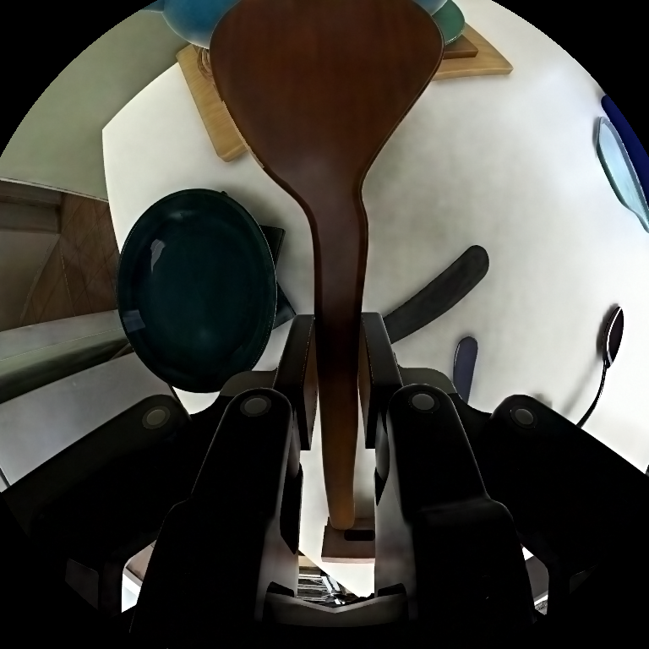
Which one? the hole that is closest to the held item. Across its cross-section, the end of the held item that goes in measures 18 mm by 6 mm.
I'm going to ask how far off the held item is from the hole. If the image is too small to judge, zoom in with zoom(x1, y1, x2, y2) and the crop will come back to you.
zoom(280, 470, 400, 590)
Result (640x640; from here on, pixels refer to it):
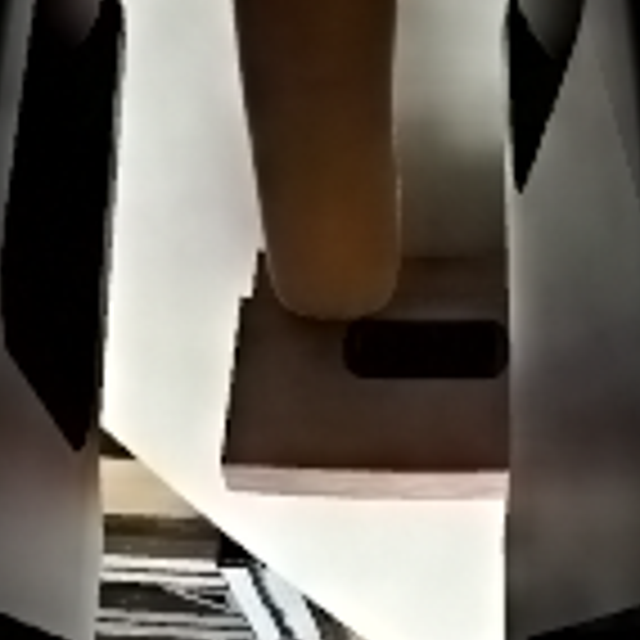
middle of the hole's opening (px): (426, 349)
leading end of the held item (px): (333, 304)
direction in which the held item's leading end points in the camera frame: [0.05, 0.90, 0.43]
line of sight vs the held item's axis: 18 degrees

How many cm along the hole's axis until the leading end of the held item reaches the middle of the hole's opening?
Can't tell exactly at this size: probably 0.00 to 1.70 cm. A closer look would settle it.
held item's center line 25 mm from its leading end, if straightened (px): (335, 252)
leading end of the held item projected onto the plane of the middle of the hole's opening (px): (333, 305)
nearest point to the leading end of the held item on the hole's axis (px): (426, 348)

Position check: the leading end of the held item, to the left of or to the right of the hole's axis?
left

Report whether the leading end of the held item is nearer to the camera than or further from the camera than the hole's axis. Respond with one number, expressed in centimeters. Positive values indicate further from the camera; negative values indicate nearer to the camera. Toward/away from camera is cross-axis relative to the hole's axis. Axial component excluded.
+0.62

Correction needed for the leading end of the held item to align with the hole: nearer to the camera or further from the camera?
nearer
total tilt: 1 degree
